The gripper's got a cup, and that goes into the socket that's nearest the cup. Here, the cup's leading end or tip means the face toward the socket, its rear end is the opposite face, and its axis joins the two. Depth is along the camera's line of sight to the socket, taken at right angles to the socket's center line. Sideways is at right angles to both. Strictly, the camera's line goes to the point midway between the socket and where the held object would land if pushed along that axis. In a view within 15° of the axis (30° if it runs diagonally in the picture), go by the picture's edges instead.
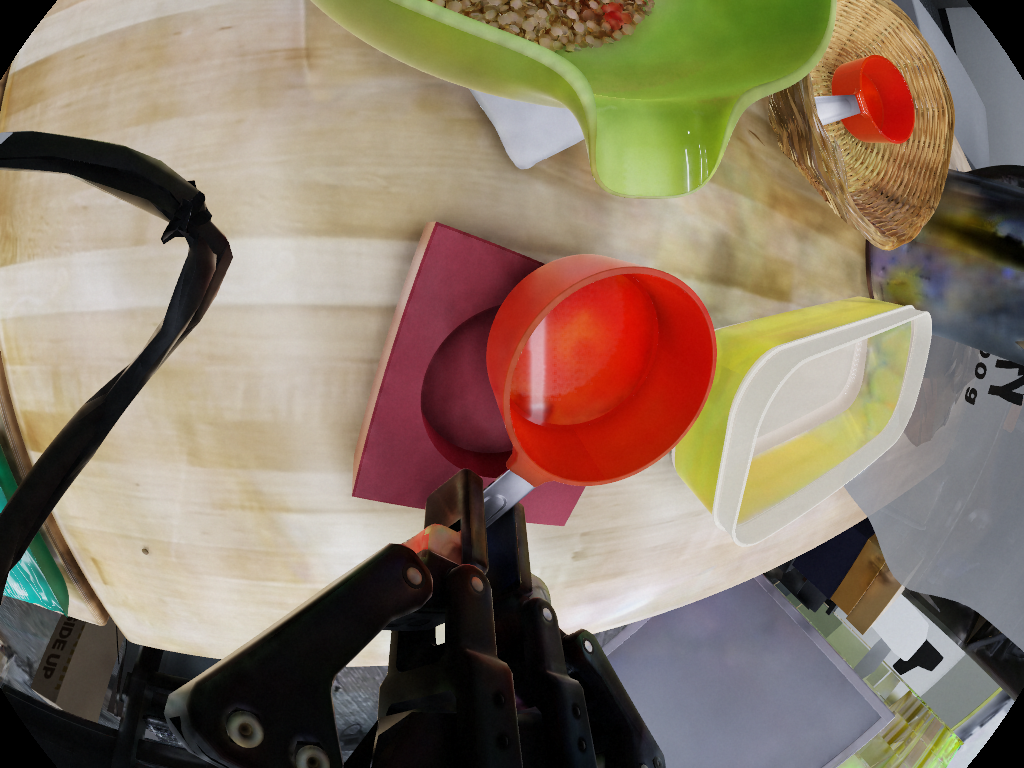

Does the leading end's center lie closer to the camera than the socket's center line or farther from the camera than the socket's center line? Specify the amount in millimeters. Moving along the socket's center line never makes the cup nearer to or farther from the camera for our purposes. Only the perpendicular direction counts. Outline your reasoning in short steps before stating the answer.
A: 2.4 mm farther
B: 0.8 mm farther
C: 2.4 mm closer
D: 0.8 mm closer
Leading end at (579, 348), socket at (517, 397)
Gap along the axis ≈ 5.0 mm
Pushed straight in, it lands at (573, 344)
Its miss has a component of 5.4 px farther from the camera
Scale that way ≈ 2.29 px/mm
Offset = 5.4 / 2.29 = 2.4 mm
Answer: A
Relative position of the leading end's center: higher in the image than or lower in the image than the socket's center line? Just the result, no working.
Higher
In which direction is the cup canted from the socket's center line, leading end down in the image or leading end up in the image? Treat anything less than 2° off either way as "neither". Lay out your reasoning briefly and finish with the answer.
Leading end at (579, 348)
30 mm back along its center line: (617, 383)
If it were straight, that would be at (622, 377)
The difference has a component of 7.5 px down in the image
At about 3.22 px/mm, that's 7.5 / 3.22 = 2.3 mm
Its rear end leans asin(2.3 / 30) = 4° that way, so its leading end points up in the image
Answer: Up
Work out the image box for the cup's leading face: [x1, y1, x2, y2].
[485, 254, 659, 430]
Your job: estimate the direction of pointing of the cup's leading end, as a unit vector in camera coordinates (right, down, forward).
[-0.24, -0.42, 0.87]
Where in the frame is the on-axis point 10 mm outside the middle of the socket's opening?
(526, 408)
